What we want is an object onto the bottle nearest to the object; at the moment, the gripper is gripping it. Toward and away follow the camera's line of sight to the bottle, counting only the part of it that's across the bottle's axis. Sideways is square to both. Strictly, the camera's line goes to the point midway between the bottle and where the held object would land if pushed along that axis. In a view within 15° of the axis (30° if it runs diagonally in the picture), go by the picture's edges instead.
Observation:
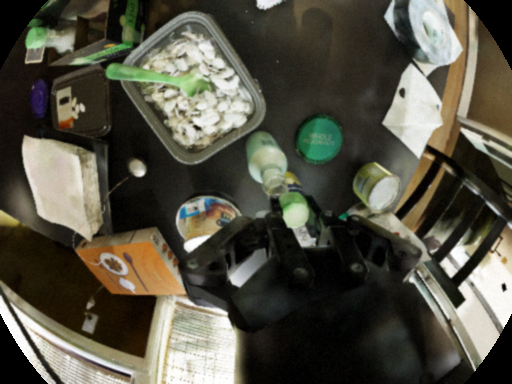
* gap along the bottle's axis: 15.3 mm
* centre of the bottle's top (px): (278, 193)
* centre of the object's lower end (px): (291, 204)
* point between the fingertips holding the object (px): (289, 205)
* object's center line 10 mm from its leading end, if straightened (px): (293, 211)
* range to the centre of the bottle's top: 17.8 cm
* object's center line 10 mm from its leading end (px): (293, 210)
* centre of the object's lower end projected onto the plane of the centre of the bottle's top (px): (287, 195)

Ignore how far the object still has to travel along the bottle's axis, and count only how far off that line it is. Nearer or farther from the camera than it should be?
farther
